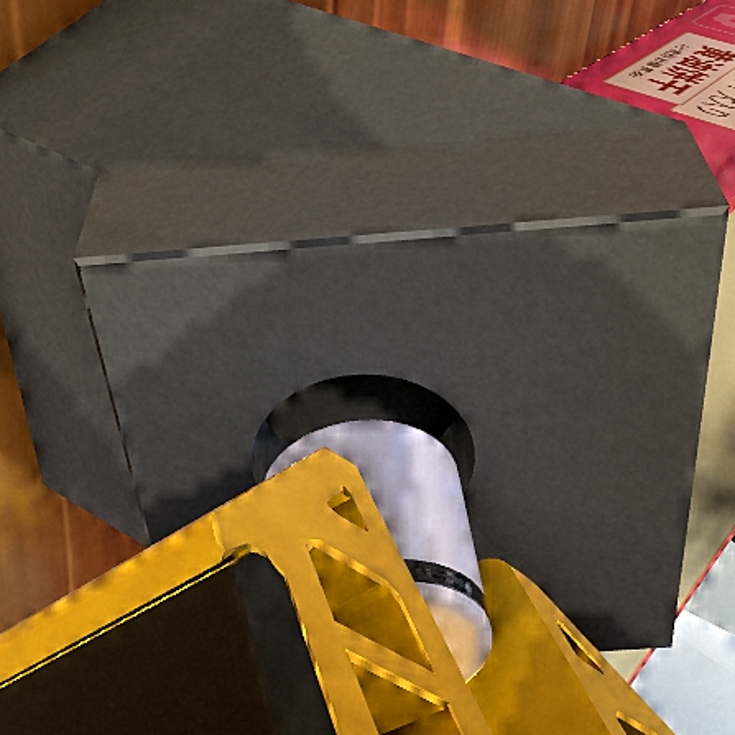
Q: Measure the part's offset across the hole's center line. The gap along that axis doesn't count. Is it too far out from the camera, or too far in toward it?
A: Too far in toward the camera, 2 mm.
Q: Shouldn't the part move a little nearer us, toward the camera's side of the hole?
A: No
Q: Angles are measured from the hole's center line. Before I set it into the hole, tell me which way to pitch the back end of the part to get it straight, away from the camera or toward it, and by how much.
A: Toward the camera by 7.3°
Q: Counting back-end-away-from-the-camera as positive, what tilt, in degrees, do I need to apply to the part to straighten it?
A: -7.3 degrees
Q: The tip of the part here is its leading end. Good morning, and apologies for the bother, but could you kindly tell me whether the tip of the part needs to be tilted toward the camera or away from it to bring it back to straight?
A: Away
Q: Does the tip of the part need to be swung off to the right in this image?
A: Yes.
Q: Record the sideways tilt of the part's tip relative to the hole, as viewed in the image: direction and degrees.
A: Left, 4.5°
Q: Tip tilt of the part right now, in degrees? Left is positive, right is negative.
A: +4.5°
